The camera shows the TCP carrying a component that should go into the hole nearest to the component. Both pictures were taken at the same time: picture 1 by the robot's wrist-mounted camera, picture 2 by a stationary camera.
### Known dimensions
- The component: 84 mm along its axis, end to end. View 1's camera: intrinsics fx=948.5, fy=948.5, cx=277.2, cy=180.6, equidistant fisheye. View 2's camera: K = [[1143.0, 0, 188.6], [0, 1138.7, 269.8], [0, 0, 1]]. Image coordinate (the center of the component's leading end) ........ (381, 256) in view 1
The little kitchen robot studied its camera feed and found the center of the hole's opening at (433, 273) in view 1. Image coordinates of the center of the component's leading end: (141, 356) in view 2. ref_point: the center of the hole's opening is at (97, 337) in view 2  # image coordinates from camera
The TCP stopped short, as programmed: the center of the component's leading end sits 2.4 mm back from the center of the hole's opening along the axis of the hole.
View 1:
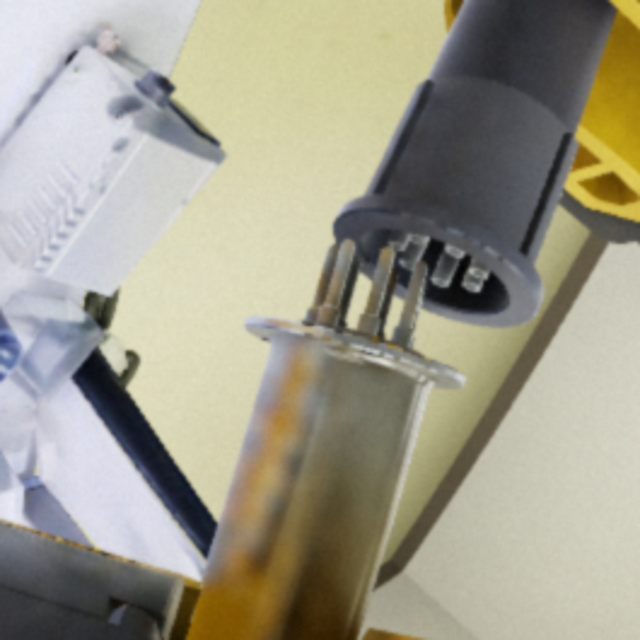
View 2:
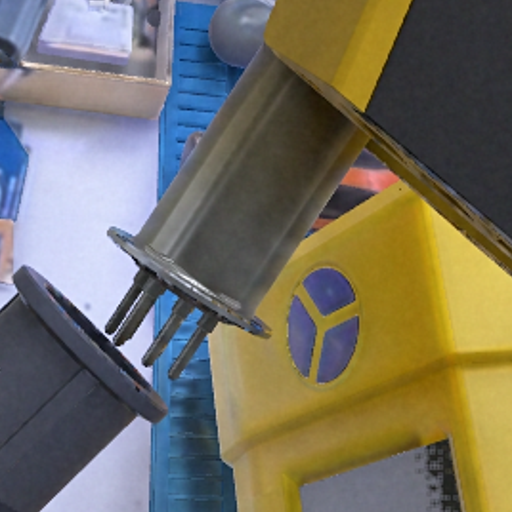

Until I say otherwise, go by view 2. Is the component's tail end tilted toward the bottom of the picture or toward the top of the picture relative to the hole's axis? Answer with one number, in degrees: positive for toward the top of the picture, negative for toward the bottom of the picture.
12
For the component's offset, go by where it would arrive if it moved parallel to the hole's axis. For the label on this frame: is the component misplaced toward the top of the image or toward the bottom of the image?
Bottom
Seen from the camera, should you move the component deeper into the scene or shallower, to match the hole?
Shallower
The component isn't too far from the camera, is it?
Yes, it is.
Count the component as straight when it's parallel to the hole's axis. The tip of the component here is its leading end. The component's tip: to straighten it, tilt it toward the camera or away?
Toward, by 6°.
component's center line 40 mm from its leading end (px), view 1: (295, 557)
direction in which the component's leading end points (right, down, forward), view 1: [0.28, -0.93, 0.25]
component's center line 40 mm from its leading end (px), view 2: (289, 131)
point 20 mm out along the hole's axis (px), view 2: (196, 241)
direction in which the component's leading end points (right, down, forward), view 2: [-0.55, 0.83, 0.06]
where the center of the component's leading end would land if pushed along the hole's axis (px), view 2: (129, 367)
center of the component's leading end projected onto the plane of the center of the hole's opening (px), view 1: (389, 240)
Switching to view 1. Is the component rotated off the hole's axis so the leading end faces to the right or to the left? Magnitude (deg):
left, 10°
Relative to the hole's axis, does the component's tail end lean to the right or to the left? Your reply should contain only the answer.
right
